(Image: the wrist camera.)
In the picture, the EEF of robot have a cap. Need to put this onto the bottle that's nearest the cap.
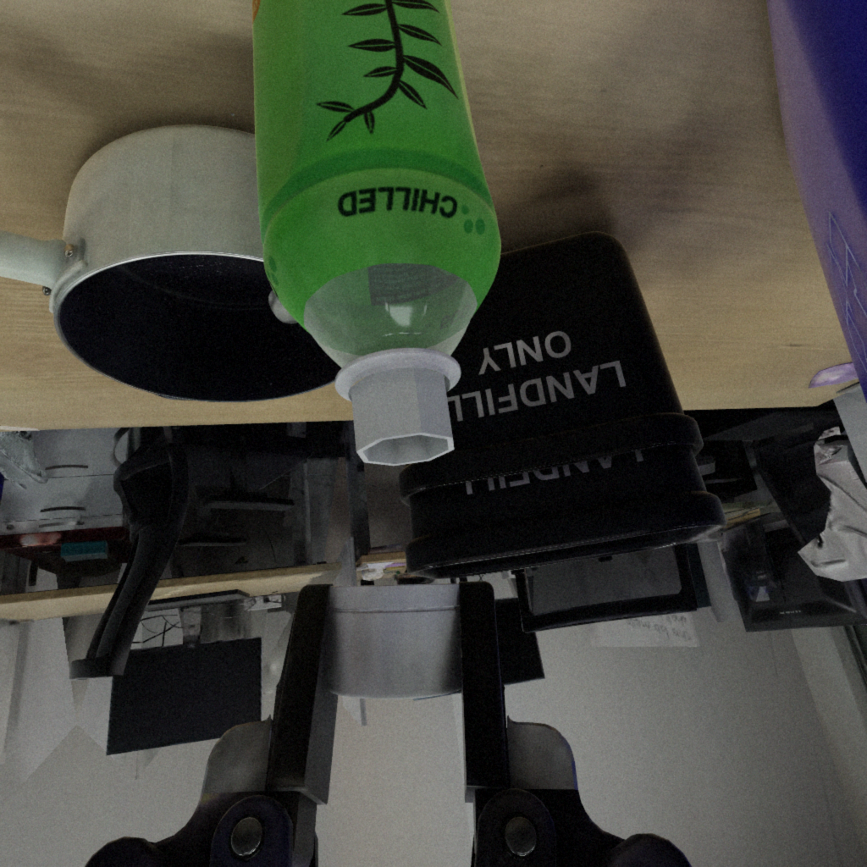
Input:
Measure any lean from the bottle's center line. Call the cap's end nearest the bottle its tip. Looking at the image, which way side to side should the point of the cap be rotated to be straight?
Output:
Left
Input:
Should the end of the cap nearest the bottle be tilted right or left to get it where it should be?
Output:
left
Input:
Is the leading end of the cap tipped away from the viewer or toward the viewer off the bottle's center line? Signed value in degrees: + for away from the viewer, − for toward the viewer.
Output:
-4
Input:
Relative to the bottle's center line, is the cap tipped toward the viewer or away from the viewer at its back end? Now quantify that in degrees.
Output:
4 degrees away
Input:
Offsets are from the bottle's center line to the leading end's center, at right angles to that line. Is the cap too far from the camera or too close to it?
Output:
Too close to the camera, by 2.6 mm.
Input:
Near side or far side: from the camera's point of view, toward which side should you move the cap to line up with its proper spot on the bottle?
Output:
Far side
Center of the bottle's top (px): (406, 450)
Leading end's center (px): (397, 584)
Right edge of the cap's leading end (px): (465, 583)
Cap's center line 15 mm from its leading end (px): (397, 657)
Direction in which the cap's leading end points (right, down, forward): [-0.02, -0.96, 0.27]
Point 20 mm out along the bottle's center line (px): (416, 531)
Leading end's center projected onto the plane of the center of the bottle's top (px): (383, 449)
